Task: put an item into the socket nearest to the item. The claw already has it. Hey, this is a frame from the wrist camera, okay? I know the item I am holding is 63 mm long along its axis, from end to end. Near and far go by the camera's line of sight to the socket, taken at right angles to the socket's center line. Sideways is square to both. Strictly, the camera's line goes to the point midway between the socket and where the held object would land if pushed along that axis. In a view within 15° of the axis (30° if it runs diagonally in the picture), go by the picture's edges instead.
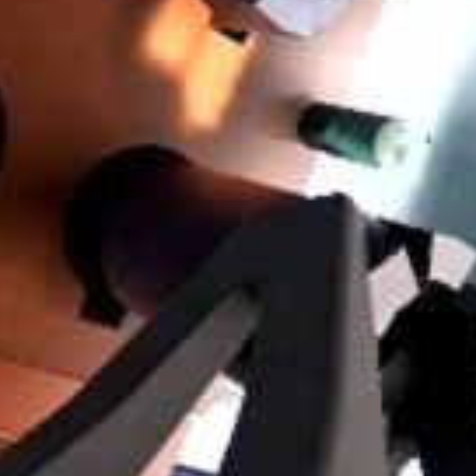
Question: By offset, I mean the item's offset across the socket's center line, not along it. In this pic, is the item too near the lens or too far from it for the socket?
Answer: Too far

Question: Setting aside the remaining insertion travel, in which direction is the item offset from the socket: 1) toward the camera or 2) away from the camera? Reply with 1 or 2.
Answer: 2

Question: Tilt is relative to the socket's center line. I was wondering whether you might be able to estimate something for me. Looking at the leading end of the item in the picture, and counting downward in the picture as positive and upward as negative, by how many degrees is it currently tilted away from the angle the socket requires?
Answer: +2°

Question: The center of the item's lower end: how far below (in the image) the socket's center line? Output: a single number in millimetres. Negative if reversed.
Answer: -3

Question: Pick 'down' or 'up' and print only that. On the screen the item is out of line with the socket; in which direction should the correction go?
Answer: down

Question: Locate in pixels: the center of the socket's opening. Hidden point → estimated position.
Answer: (138, 237)

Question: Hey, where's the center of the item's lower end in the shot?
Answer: (175, 242)

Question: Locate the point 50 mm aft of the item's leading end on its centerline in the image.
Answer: (362, 328)

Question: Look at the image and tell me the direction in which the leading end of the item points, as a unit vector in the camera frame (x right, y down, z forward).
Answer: [-0.50, -0.08, 0.86]

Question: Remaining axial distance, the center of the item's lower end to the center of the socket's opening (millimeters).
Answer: 7 mm

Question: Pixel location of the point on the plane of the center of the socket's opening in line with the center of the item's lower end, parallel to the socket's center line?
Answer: (159, 232)
